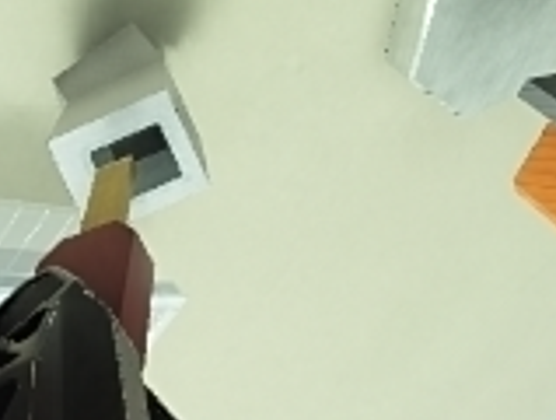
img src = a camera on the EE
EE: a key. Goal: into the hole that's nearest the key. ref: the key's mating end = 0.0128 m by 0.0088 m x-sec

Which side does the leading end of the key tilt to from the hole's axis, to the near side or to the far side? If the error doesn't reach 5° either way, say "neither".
near side
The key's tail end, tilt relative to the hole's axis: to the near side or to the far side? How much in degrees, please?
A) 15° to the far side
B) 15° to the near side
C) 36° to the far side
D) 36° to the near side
A
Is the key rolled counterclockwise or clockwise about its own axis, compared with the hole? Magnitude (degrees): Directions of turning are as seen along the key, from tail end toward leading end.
counterclockwise, 1°
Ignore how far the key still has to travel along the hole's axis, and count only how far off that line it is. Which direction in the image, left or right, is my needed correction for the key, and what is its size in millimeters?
Right, 4.2 mm
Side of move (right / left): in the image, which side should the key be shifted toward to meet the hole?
Right
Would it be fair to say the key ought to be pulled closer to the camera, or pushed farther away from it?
pushed
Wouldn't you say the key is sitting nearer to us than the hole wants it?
Yes
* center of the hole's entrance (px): [135, 164]
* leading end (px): [117, 164]
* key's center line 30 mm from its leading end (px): [97, 252]
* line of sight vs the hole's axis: 17°
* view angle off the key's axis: 32°
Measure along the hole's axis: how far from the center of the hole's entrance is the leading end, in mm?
Unclear from this far: about 0 to 16 mm. A closer look would settle it.
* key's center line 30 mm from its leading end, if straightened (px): [108, 213]
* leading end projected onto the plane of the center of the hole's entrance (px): [119, 152]
